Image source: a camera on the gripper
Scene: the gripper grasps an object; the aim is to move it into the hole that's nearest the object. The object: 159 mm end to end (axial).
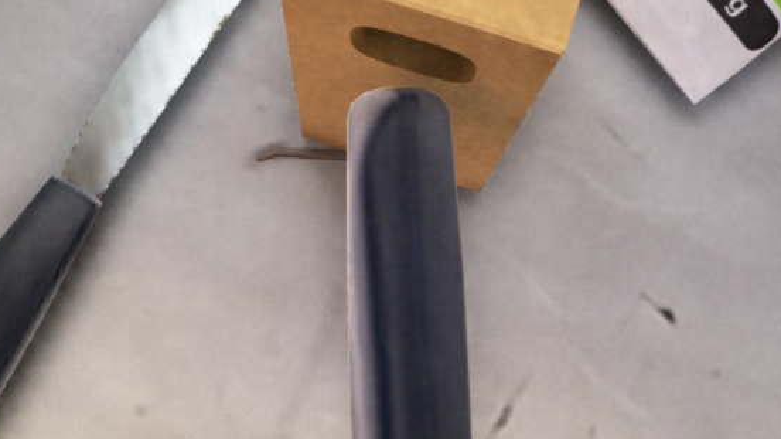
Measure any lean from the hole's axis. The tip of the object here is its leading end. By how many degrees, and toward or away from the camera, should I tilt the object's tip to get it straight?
8 degrees, away from the camera.
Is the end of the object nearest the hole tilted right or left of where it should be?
left
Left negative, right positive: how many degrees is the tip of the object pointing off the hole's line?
-20°
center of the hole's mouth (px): (412,55)
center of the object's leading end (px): (397,87)
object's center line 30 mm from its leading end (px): (407,339)
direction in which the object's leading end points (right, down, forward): [-0.04, -1.00, 0.05]
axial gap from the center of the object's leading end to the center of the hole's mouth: 4.5 mm
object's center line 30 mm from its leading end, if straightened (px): (319,326)
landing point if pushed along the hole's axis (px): (408,54)
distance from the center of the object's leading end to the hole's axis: 0.5 mm
